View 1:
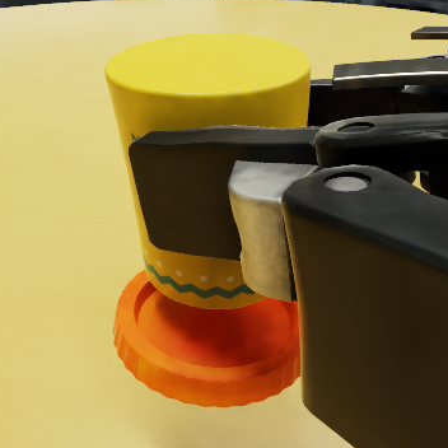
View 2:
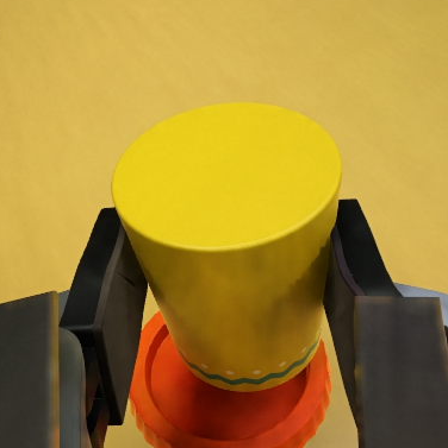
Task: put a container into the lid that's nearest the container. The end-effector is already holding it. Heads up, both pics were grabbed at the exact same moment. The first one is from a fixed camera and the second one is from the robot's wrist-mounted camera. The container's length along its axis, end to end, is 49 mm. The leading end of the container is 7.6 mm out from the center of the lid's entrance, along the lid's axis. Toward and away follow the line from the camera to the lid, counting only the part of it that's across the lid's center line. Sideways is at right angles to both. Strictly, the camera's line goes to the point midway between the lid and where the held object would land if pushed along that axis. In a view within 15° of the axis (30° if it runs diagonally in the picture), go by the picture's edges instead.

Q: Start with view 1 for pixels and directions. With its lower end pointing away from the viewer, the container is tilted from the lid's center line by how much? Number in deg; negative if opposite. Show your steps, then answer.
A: If it were straight, the container would be seen about 56° from end-on
It's seen about 55° from end-on
Its top leans 56 - 55 = 1° toward the viewer, so its lower end points away from the viewer
So: +1

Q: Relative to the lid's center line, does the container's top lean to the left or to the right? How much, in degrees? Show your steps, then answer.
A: Lower end at (215, 263)
30 mm back along its center line: (213, 145)
If it were straight, that would be at (216, 144)
The difference has a component of 3.2 px to the left
At about 4.62 px/mm, that's 3.2 / 4.62 = 0.7 mm
Its top leans asin(0.7 / 30) = 1° that way, so its lower end points to the right
So: 1 degree left

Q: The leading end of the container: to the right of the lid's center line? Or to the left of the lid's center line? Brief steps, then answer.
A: Lower end at (215, 263), lid at (215, 307)
Gap along the axis ≈ 7.6 mm
Pushed straight in, it lands at (214, 289)
Its miss has a component of 2.4 px to the left
Scale that way ≈ 4.07 px/mm
Offset = 2.4 / 4.07 = 0.6 mm
So: left

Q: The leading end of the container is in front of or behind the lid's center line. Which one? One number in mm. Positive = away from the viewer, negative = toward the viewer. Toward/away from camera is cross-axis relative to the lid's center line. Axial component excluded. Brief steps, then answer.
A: View 1: lower end at (215, 263), lid at (215, 307)
View 2: lower end at (247, 326), lid at (226, 361)
Let g be the gap along the axis, d the offset away from view 1's camera, and s the offset to the right in view 1
s ≈ -0.6 mm
In view 1 it looks 10.3 mm out along the axis: 0.79 g + 0.62 d = 10.3
In view 2 it looks 6.1 mm across the axis (right is positive): 0.91 d + 0.42 s = 6.1
Solving: g = 7.6 mm, d = 7.0 mm
So: +7.0
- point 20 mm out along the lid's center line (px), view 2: (218, 310)
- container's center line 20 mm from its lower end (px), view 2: (239, 270)
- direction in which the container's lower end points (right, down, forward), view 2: [0.14, 0.73, 0.67]
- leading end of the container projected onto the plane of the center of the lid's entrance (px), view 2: (248, 345)
